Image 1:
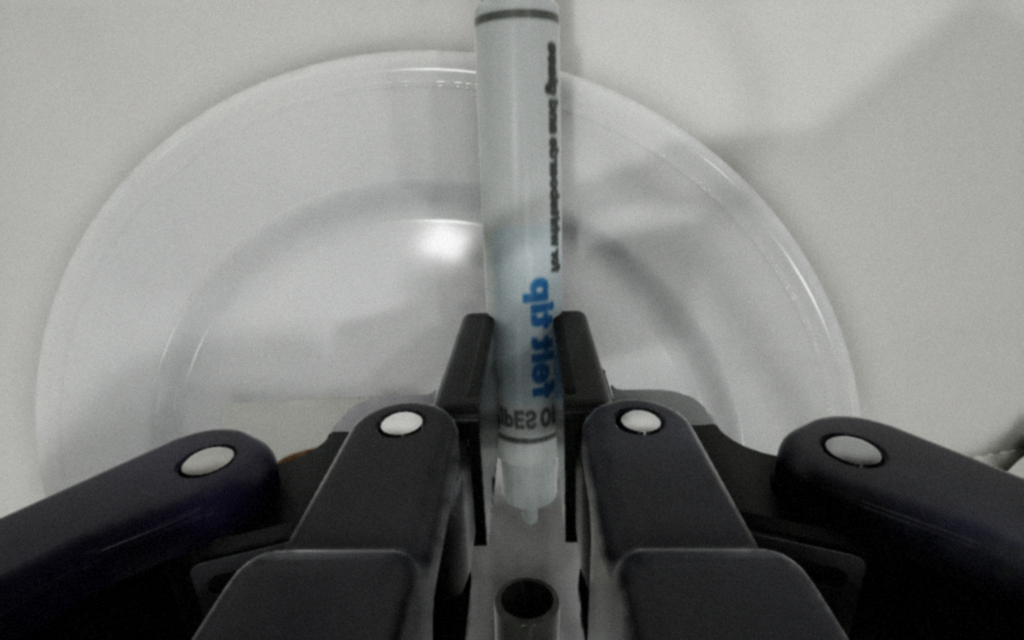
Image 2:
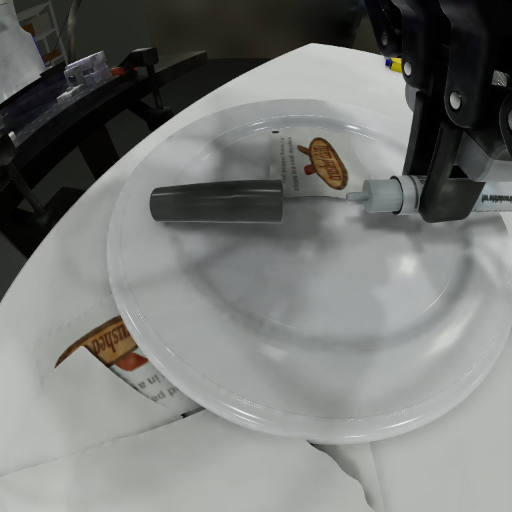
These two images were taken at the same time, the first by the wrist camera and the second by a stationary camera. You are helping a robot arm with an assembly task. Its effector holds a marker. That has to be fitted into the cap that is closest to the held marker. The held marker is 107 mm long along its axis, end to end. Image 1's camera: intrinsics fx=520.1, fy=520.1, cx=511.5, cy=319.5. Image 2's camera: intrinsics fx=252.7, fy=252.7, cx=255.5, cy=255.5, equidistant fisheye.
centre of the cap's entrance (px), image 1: [527, 598]
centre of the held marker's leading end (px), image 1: [530, 522]
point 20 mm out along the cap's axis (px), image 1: [526, 520]
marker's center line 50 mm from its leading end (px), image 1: [524, 298]
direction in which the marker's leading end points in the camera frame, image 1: [0.03, 0.95, 0.31]
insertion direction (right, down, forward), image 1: [0.01, 0.98, 0.20]
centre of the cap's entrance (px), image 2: [282, 201]
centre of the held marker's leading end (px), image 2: [345, 197]
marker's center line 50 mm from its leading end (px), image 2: [461, 194]
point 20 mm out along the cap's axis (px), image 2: [338, 202]
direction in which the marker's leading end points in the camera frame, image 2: [-0.99, 0.08, 0.14]
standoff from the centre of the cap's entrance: 21.5 mm
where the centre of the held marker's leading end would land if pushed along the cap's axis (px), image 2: [282, 195]
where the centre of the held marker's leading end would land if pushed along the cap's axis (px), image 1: [530, 610]
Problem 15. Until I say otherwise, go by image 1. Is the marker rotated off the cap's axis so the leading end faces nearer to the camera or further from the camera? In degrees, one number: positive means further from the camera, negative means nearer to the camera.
7
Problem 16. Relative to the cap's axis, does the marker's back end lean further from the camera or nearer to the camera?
nearer
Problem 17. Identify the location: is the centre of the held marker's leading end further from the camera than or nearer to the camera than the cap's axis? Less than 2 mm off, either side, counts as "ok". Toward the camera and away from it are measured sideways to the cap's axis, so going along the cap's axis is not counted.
nearer
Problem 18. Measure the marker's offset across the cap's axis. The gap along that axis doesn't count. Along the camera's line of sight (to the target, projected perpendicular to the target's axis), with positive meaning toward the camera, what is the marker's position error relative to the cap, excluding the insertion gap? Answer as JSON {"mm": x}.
{"mm": 3.4}
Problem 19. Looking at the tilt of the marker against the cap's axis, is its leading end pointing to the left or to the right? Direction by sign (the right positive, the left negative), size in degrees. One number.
1
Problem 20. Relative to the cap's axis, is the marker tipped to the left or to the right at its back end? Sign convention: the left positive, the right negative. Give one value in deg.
1
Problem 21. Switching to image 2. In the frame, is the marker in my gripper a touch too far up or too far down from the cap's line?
up
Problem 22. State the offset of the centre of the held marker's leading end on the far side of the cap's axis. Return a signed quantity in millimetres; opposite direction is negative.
-2.9
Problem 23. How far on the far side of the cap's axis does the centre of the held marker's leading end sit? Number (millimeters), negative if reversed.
-2.9
